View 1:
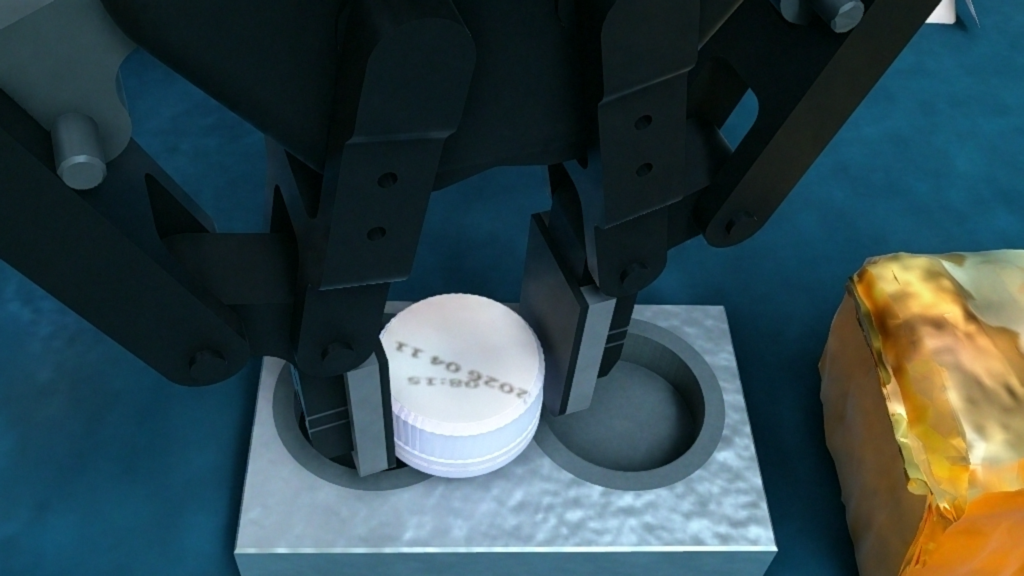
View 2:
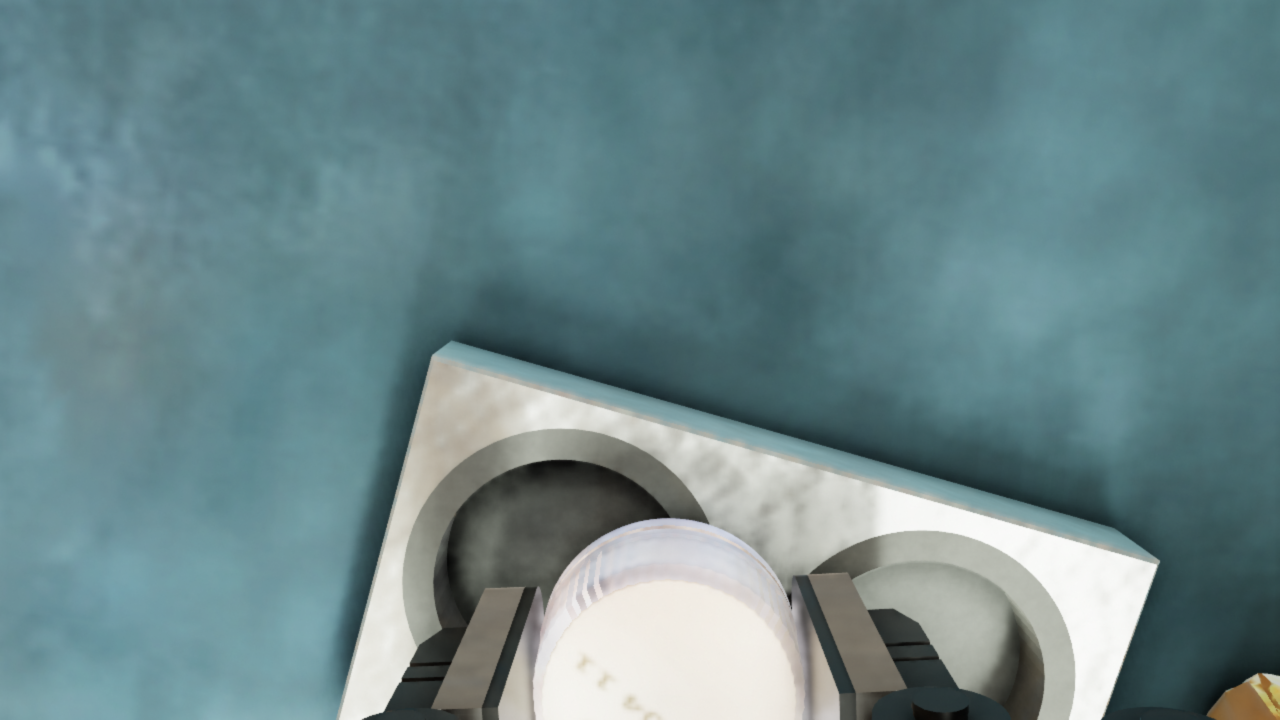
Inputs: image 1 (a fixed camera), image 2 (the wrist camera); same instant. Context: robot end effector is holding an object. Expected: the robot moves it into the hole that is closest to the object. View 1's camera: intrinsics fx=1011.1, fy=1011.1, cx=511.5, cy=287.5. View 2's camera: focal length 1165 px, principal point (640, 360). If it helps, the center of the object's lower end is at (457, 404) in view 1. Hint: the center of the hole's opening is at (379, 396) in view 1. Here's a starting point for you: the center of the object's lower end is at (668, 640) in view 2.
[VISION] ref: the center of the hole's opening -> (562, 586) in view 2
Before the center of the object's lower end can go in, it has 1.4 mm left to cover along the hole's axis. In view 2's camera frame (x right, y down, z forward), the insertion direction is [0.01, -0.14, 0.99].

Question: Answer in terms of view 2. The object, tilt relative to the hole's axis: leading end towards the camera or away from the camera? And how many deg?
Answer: towards, 0.1°
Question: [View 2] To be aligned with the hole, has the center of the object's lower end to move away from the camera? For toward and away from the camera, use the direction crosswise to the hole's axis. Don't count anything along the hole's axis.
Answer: no
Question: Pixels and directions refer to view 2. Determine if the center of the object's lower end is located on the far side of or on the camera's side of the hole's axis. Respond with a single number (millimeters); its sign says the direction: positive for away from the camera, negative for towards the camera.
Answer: 5.7
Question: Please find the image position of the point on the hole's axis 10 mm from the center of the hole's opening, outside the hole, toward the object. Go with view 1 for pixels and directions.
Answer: (378, 366)
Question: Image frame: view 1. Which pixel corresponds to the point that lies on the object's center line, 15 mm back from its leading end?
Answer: (458, 359)
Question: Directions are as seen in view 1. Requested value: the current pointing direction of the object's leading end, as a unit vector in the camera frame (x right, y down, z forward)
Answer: [-0.06, 0.64, 0.77]
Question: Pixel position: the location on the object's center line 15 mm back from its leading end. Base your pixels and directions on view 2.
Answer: (669, 688)
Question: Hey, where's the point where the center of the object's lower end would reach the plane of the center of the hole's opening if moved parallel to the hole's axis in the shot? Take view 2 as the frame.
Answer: (668, 636)
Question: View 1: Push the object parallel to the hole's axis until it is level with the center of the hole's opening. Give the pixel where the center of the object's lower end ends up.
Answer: (456, 408)
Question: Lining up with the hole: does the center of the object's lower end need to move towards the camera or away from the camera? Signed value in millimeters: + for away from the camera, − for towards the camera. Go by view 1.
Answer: 3.2
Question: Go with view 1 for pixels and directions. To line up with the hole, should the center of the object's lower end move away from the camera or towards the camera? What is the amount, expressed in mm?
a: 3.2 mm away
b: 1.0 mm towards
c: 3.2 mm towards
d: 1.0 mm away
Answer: a
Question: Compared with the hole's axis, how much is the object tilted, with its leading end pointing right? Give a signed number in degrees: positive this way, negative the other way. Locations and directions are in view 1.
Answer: 0.4
